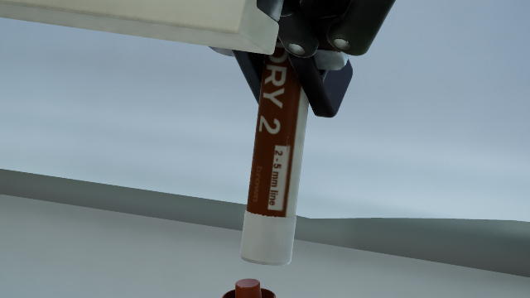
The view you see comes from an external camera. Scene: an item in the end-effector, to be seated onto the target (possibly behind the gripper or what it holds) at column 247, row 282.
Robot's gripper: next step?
Tilt the item's tail end 9 deg left and 12 deg towards the camera, pivoting on its leading end. Shift the item 6.4 mm left and 7.7 mm towards the camera. Then slide it straight on.
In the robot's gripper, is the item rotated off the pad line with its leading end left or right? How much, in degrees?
1 deg left
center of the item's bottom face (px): [265, 260]
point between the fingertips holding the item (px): [308, 91]
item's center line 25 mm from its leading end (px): [273, 188]
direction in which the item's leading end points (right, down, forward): [-0.11, 0.99, 0.12]
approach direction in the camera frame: [0.05, 0.95, 0.32]
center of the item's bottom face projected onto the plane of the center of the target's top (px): [265, 273]
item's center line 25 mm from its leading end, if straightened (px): [261, 192]
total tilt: 15 deg
